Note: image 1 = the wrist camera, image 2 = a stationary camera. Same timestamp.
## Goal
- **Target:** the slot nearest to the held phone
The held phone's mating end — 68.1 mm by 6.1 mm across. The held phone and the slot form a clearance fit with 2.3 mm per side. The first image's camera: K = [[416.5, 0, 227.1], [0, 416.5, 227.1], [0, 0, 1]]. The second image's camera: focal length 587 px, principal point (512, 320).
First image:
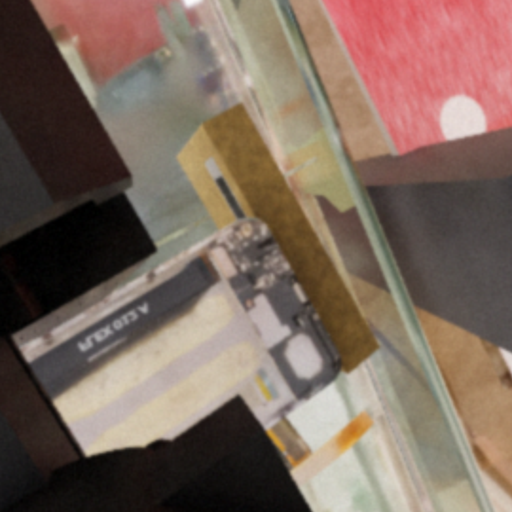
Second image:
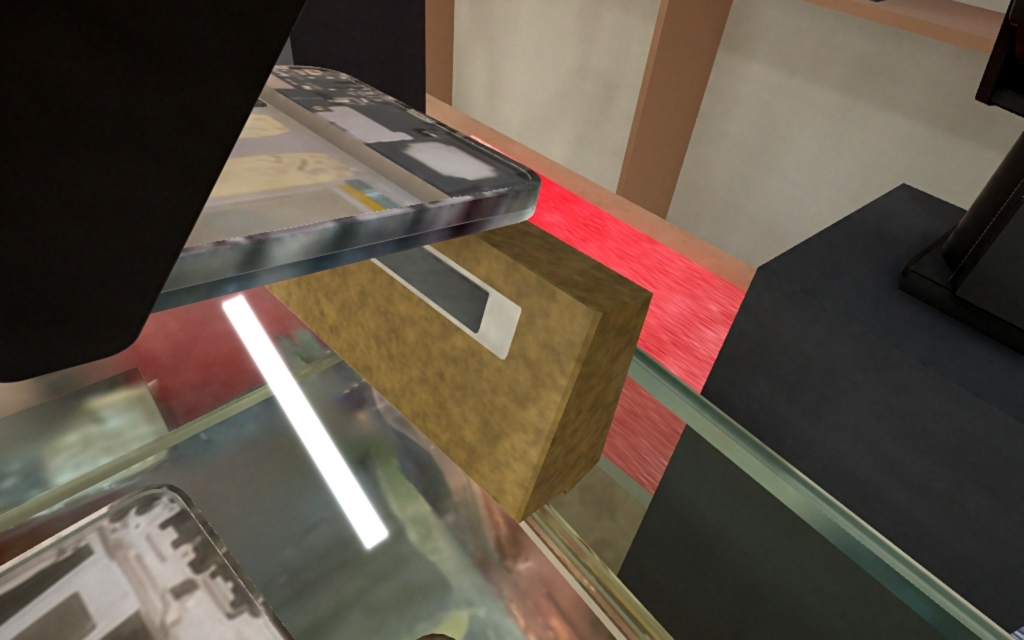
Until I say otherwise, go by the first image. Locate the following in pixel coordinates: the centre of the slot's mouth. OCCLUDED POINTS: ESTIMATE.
(260, 250)
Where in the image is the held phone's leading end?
(301, 290)
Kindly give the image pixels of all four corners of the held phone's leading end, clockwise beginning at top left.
(258, 218), (263, 217), (345, 362), (337, 358)
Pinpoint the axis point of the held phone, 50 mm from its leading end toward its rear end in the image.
(183, 369)
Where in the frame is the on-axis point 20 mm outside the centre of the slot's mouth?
(223, 274)
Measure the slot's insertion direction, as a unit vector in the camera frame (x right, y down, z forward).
[0.81, -0.51, 0.29]
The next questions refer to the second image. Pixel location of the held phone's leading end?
(429, 131)
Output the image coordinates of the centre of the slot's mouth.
(379, 239)
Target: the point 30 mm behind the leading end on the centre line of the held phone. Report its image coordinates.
(286, 143)
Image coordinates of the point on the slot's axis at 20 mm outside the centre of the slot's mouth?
(304, 250)
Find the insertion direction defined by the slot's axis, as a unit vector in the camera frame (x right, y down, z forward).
[0.65, -0.22, 0.73]
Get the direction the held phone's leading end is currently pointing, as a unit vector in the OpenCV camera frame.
[0.68, -0.28, 0.68]
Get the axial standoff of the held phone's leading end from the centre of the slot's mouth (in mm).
5.1 mm
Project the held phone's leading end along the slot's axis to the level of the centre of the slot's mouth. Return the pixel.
(448, 131)
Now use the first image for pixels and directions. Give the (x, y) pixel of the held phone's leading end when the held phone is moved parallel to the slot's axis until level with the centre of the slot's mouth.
(312, 283)
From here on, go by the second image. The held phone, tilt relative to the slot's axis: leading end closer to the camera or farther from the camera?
Closer
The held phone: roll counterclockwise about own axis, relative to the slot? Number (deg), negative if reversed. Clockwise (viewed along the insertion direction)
0
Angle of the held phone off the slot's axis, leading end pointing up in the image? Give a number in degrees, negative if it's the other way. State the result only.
4
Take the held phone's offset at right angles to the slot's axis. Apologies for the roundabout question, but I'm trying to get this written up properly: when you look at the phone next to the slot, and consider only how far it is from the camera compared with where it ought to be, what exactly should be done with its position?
Move it farther from the camera
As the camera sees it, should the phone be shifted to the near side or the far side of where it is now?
the far side
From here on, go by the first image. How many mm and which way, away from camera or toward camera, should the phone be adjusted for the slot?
26.8 mm away from the camera.
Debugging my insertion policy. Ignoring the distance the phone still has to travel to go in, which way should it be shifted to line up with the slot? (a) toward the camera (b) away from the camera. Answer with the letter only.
b
